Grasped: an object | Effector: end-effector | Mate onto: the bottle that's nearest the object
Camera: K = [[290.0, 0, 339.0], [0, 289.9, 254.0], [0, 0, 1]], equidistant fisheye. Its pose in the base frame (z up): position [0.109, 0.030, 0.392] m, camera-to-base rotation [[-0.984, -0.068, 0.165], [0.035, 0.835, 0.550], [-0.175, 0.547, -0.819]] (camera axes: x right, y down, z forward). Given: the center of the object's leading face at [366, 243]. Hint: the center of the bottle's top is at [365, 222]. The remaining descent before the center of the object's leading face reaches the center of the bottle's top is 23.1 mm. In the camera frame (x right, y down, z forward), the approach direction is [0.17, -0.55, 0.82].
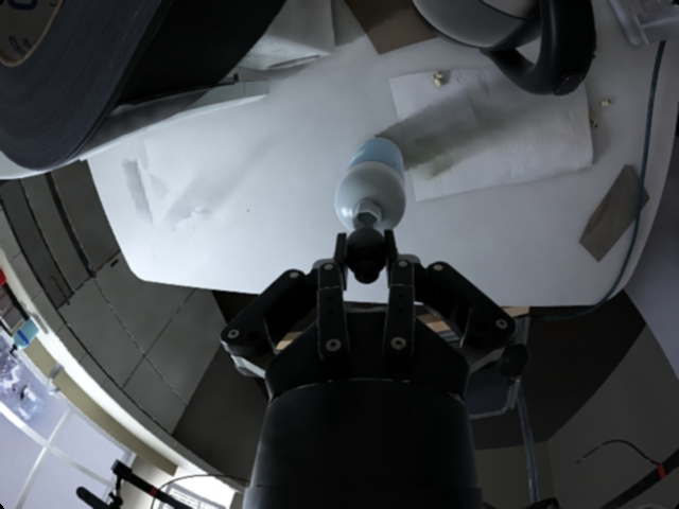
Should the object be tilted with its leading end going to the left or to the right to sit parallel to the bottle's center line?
Right
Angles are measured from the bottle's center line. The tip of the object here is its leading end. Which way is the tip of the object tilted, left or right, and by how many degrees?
Left, 6 degrees
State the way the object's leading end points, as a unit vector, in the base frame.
[0.11, -0.01, -0.99]
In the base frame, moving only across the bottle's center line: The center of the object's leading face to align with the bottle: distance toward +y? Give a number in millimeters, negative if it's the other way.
-4.5
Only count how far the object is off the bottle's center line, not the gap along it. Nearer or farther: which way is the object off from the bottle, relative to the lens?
Farther
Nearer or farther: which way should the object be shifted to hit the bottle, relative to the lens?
Nearer
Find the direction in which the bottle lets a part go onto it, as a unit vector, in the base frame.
[0.00, 0.00, -1.00]
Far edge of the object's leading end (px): [362, 259]
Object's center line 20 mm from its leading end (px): [366, 260]
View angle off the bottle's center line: 28°
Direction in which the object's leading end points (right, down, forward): [0.06, -0.56, 0.83]
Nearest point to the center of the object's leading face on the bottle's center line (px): [362, 237]
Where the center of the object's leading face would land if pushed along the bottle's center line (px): [368, 228]
